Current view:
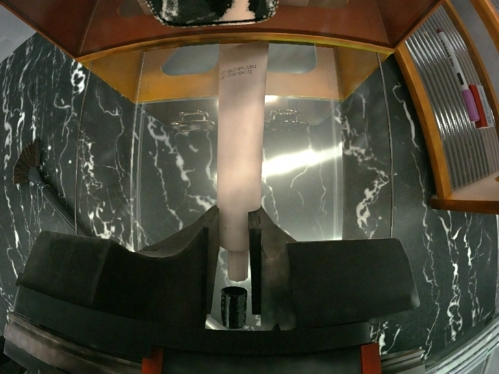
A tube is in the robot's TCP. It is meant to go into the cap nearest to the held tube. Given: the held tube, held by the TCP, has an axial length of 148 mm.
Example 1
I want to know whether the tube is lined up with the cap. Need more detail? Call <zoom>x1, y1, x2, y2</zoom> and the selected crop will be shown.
<zoom>180, 230, 290, 340</zoom>
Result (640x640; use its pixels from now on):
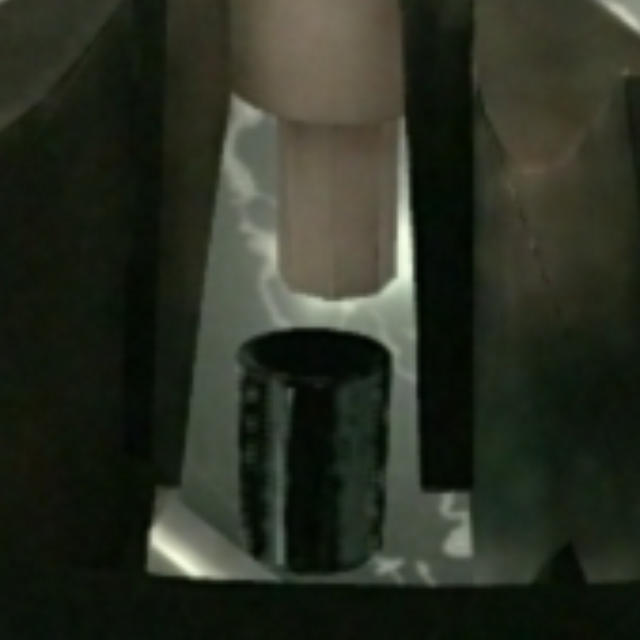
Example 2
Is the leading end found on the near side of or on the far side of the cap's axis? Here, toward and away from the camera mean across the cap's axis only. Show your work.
Leading end at [336, 274], cap at [315, 353]
Gap along the axis ≈ 8.9 mm
Pushed straight in, it lands at [335, 347]
Its miss has a component of 6.6 px to the far side
Scale that way ≈ 3.23 px/mm
Offset = 6.6 / 3.23 = 2.0 mm
Answer: far side
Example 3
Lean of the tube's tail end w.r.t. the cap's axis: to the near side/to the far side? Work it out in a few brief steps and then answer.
If it were straight, the tube would be seen about 71° from end-on
It's seen about 62° from end-on
Its tail end leans 71 - 62 = 9° to the near side, so its leading end points to the far side
Answer: near side
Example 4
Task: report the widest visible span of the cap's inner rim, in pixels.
130
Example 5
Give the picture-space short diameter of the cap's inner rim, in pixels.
47
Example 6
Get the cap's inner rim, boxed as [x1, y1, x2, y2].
[250, 330, 380, 377]
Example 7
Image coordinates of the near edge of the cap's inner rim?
[314, 378]
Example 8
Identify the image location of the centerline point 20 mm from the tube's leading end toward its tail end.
[338, 110]
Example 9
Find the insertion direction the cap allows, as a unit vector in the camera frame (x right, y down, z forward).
[-0.03, 1.00, -0.04]
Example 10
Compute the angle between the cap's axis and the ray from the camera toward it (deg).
68
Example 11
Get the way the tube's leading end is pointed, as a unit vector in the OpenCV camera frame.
[-0.02, 0.99, 0.11]
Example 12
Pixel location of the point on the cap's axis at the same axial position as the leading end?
[316, 279]
